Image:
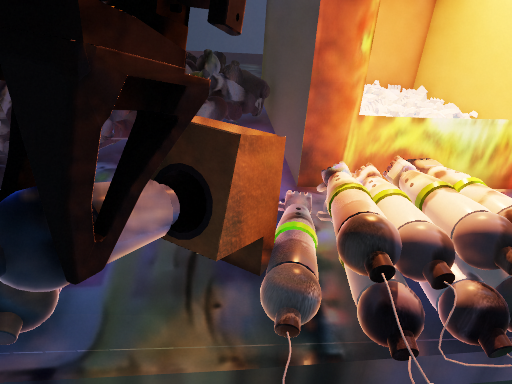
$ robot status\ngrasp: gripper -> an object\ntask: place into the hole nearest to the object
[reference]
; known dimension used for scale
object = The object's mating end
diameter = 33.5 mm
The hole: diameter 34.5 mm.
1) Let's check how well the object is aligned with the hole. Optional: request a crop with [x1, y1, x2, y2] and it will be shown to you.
[10, 70, 290, 350]
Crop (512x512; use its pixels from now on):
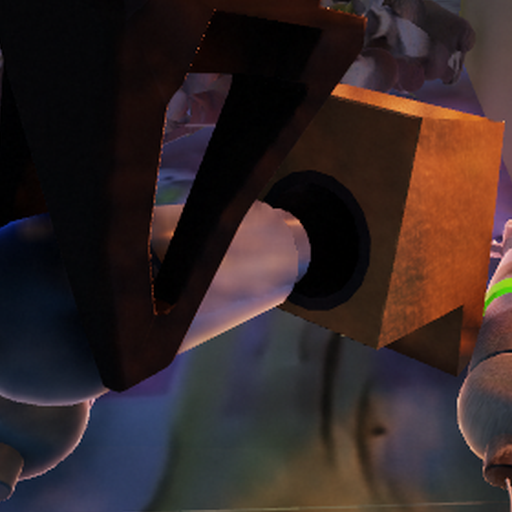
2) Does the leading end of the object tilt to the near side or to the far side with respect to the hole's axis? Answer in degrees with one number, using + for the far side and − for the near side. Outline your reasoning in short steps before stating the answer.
If it were straight, the object would be seen about 41° from end-on
It's seen about 43° from end-on
Its tail end leans 43 - 41 = 2° to the far side, so its leading end points to the near side
So: -2
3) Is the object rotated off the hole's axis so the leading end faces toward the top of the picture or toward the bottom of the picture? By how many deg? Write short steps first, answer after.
Leading end at (278, 247)
50 mm back along its center line: (119, 291)
If it were straight, that would be at (121, 281)
The difference has a component of 9.4 px toward the bottom of the picture
At about 4.75 px/mm, that's 9.4 / 4.75 = 2.0 mm
Its tail end leans asin(2.0 / 50) = 2° that way, so its leading end points toward the top of the picture
So: 2 degrees up
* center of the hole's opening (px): (310, 241)
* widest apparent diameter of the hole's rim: 117 px
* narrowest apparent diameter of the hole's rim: 92 px
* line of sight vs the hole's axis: 38 degrees
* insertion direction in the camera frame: [0.43, -0.11, 0.89]
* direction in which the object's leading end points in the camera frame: [0.45, -0.15, 0.88]
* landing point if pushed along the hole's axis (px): (311, 240)
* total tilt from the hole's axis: 3 degrees
